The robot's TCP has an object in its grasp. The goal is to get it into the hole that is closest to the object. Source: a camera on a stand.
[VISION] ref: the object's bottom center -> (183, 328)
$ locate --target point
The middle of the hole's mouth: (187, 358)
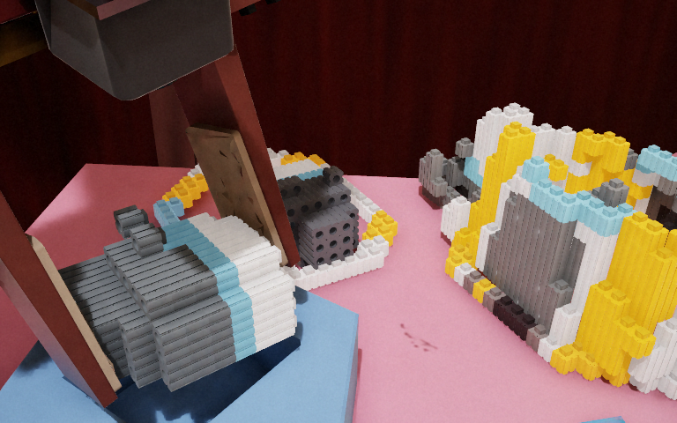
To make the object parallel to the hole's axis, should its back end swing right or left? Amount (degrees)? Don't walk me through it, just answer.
1.3 degrees right
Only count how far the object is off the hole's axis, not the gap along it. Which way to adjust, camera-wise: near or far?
Near.
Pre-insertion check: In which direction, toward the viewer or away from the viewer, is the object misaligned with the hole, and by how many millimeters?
Away from the viewer, 2 mm
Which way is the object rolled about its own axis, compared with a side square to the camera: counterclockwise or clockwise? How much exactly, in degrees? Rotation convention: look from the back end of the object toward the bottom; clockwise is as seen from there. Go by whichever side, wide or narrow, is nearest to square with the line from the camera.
18.9 degrees counterclockwise
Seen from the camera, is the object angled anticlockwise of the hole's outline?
No
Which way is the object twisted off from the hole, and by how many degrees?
Clockwise, 17.9°
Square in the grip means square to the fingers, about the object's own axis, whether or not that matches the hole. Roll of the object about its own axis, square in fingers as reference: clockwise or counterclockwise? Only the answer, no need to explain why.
Clockwise
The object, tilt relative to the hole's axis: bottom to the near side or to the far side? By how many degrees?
0.3 degrees to the far side
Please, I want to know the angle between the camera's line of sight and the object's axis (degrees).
51.5
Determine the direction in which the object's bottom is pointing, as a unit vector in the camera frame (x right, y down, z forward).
[0.02, 0.86, 0.50]
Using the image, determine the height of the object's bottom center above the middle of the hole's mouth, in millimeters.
9
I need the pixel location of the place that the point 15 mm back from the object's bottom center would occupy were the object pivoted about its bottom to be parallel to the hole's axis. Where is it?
(177, 281)
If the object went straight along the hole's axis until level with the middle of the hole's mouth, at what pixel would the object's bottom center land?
(187, 354)
